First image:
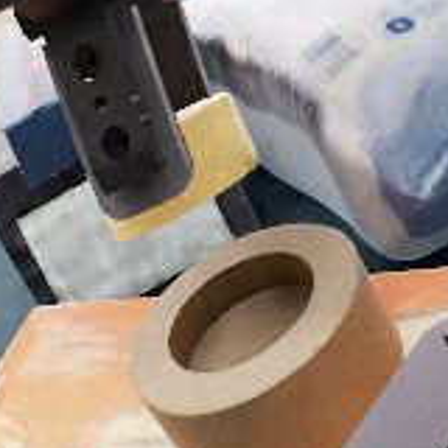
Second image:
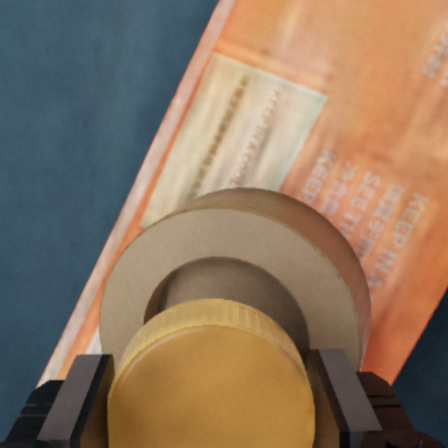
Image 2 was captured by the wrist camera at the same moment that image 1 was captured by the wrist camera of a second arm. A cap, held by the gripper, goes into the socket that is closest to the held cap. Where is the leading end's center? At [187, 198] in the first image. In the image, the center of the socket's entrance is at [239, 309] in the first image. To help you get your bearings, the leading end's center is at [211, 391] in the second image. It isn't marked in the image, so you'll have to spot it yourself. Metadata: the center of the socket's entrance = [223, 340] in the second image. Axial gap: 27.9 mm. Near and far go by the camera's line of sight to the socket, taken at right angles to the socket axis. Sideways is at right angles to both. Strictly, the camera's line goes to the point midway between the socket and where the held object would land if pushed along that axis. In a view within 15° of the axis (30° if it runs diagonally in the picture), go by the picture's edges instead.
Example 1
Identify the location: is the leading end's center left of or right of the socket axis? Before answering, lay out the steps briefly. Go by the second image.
Leading end at [211, 391], socket at [223, 340]
Gap along the axis ≈ 27.9 mm
Pushed straight in, it lands at [244, 343]
Its miss has a component of 20.2 px right
Scale that way ≈ 4.02 px/mm
Offset = 20.2 / 4.02 = 5.0 mm
Answer: right

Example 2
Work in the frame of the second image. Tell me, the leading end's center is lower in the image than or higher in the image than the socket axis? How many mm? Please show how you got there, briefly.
Leading end at [211, 391], socket at [223, 340]
Gap along the axis ≈ 27.9 mm
Pushed straight in, it lands at [244, 343]
Its miss has a component of 1.0 px down in the image
Scale that way ≈ 3.91 px/mm
Offset = 1.0 / 3.91 = 0.3 mm
Answer: lower, 0.3 mm

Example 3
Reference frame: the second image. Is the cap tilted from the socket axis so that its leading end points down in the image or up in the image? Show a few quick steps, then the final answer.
Leading end at [211, 391]
10 mm back along its center line: [211, 410]
If it were straight, that would be at [197, 413]
The difference has a component of 3.0 px up in the image
At about 4.77 px/mm, that's 3.0 / 4.77 = 0.6 mm
Its back end leans asin(0.6 / 10) = 3° that way, so its leading end points down in the image
Answer: down

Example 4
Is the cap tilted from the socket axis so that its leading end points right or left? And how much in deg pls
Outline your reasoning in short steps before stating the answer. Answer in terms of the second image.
Leading end at [211, 391]
10 mm back along its center line: [211, 410]
If it were straight, that would be at [197, 413]
The difference has a component of 13.4 px right
At about 4.96 px/mm, that's 13.4 / 4.96 = 2.7 mm
Its back end leans asin(2.7 / 10) = 16° that way, so its leading end points left
Answer: left, 16 degrees
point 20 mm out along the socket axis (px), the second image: [199, 372]
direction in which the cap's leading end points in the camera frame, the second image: [-0.01, -0.13, 0.99]
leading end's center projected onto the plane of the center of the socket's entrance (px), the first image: [240, 296]

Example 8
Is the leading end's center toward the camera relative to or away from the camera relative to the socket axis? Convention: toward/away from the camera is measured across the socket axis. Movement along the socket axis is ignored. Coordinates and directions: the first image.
away

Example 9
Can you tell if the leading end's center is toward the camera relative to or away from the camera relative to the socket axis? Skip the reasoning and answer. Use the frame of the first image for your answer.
away
